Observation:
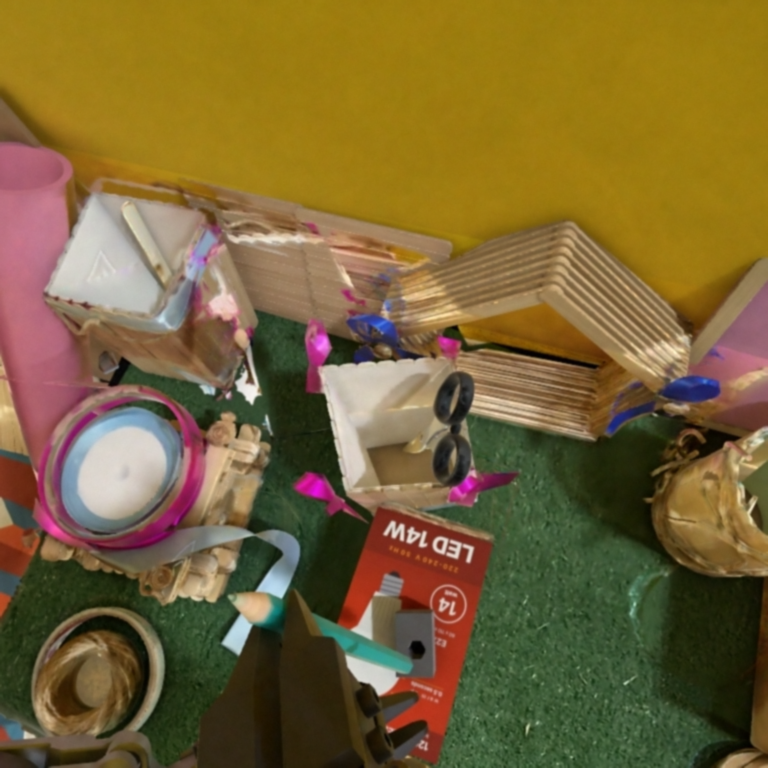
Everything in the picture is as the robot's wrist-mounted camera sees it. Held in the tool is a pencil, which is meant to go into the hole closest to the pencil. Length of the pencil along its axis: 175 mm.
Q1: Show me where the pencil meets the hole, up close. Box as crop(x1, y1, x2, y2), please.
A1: crop(350, 610, 450, 710)
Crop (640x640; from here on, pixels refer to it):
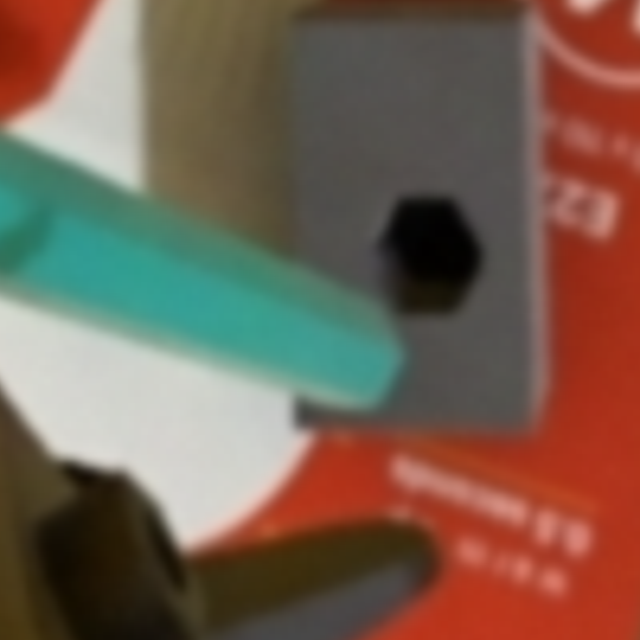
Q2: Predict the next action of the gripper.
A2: Tilt the pencil's tail end 7.1° to the right and 11.8° toward the bottom of the picture, pivoting on its leading end. Shift the pencil 2.8 mm to the right and 2.9 mm toward the top of the picture. Then guide it straight in.
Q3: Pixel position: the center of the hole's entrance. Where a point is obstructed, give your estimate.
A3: (424, 256)
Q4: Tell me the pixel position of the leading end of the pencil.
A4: (353, 354)
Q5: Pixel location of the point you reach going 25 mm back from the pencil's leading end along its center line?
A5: (272, 322)
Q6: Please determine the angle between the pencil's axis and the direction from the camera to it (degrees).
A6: 13.0
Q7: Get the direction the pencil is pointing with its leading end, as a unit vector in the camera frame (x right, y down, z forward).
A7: [0.24, 0.48, 0.84]
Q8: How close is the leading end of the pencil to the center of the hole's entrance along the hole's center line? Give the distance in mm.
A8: Unclear from nearly end-on: probably 5 to 40 mm. A side view would help.
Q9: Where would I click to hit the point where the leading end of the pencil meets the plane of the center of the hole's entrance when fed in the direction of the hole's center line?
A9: (389, 295)
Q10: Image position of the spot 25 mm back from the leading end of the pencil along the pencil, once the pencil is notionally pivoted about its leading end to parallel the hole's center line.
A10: (318, 409)
